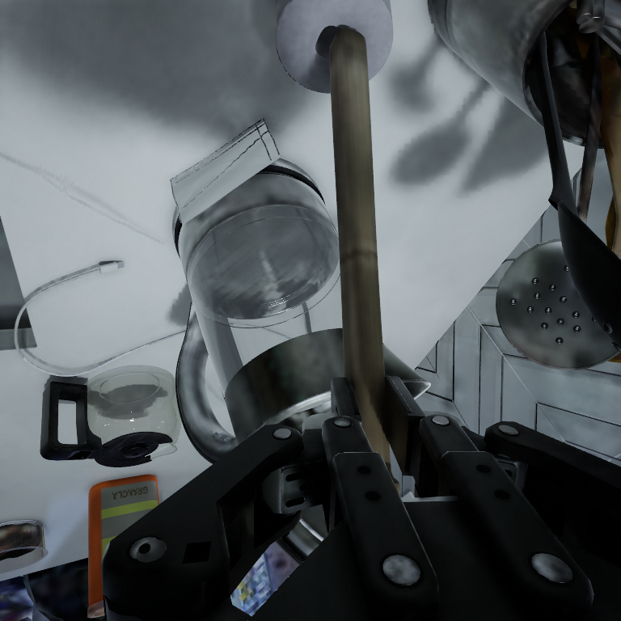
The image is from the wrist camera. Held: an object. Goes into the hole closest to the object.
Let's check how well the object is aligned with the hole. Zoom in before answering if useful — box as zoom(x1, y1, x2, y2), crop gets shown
zoom(250, 0, 420, 170)
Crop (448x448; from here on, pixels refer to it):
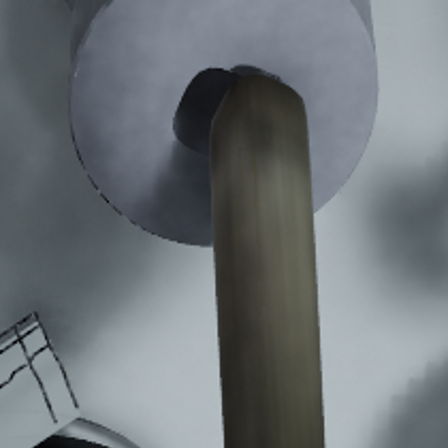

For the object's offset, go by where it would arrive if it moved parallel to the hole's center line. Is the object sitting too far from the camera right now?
No

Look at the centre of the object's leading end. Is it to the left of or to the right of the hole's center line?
right

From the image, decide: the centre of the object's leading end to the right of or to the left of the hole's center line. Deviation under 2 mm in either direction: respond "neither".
right

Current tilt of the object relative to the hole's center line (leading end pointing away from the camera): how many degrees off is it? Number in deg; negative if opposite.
-1
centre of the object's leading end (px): (257, 109)
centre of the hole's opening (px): (222, 116)
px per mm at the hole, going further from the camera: 4.4
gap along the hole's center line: 3.8 mm
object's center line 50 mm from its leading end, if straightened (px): (265, 281)
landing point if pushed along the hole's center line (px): (256, 98)
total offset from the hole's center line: 8.4 mm
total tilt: 1 degree
